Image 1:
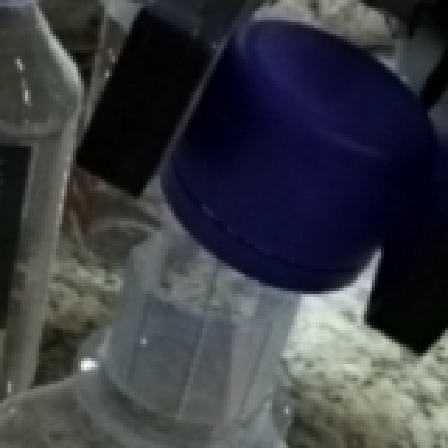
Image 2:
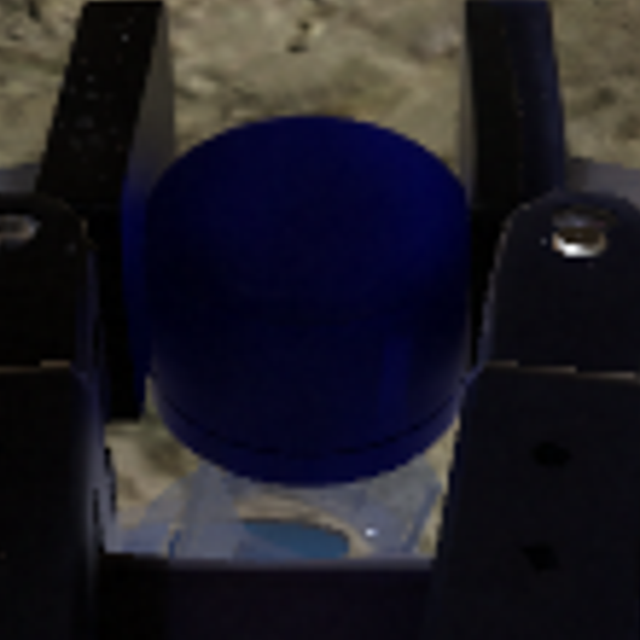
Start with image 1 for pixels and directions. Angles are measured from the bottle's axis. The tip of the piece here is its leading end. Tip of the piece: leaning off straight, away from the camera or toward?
Away

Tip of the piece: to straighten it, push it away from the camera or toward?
Toward

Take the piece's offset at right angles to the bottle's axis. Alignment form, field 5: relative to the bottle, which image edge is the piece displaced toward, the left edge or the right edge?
Right edge

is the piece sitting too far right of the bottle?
yes

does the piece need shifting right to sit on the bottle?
no

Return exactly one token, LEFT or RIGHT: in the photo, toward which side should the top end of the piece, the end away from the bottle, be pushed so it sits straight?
LEFT

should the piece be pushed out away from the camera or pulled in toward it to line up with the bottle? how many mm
pushed out away from the camera, 1.9 mm
